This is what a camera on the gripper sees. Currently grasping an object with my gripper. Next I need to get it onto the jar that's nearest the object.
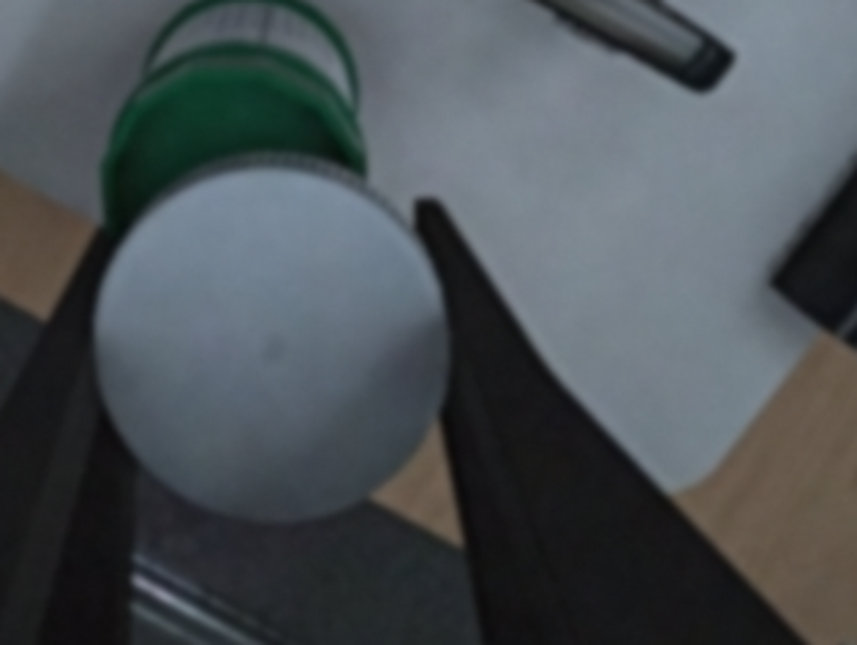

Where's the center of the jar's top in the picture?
(232, 197)
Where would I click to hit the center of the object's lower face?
(272, 318)
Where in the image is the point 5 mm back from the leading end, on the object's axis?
(270, 333)
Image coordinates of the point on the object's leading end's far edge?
(254, 483)
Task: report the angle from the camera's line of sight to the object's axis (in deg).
19 degrees
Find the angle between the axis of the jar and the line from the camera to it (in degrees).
23 degrees
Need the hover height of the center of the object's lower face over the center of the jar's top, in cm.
0.8 cm
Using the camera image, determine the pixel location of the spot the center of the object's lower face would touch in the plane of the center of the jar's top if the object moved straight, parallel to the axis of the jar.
(273, 285)
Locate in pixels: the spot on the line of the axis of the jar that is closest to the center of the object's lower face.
(227, 224)
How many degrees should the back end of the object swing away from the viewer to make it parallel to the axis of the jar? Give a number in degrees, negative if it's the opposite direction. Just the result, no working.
+10
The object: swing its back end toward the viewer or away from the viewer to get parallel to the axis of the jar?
away
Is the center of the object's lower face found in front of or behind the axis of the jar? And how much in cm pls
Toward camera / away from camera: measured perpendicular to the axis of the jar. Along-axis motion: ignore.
behind, 1.2 cm
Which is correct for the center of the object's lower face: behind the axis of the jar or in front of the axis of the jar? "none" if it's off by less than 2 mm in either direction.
behind
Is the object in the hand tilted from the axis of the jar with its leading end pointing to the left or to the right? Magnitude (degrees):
right, 2 degrees
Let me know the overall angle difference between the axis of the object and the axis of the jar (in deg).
10 degrees
